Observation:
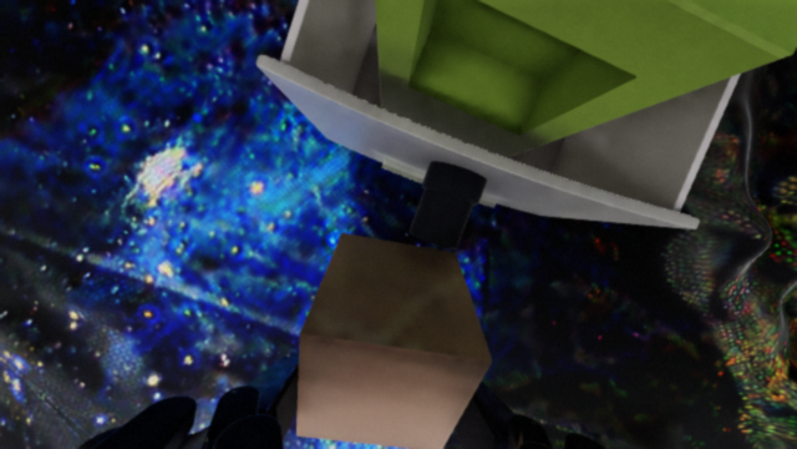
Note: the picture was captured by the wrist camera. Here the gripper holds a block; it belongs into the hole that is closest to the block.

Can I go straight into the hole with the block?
Not yet. Tilt the block's rear end 5.7 degrees left and 24.2 degrees to the near side, pivoting on its leading end. Twist it 3.3 degrees counterclockwise, as seen from its rear end. Move the block 3 mm right. Then guide it straight in.
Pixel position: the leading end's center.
(399, 281)
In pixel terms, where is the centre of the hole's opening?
(489, 83)
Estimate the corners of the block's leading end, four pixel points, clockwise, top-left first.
(341, 232), (456, 252), (493, 361), (298, 333)
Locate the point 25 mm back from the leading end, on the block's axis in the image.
(388, 325)
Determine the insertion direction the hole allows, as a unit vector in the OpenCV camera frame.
[0.37, -0.93, -0.06]
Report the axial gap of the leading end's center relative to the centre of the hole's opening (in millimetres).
83
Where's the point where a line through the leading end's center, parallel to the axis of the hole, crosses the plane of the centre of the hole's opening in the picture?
(481, 79)
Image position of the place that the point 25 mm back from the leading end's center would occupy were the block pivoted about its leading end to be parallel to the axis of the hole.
(376, 338)
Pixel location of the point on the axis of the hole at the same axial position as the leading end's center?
(407, 284)
